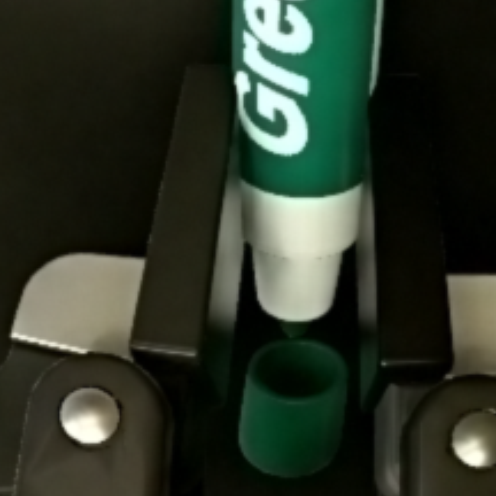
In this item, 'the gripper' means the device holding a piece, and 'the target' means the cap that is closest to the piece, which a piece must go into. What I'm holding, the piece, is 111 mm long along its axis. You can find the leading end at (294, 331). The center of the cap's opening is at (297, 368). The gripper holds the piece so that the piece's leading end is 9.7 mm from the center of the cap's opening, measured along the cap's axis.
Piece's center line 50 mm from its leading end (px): (307, 19)
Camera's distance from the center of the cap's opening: 10.4 cm
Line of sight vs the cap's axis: 41.7°
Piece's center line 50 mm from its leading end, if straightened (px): (303, 19)
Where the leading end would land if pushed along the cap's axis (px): (293, 370)
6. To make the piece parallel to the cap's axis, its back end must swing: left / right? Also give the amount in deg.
Left, 0.5°
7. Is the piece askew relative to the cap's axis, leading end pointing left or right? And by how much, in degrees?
Left, 0.5°
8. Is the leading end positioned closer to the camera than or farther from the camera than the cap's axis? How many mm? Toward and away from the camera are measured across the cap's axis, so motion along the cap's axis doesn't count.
Closer, 0.6 mm
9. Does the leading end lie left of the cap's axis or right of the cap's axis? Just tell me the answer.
Left
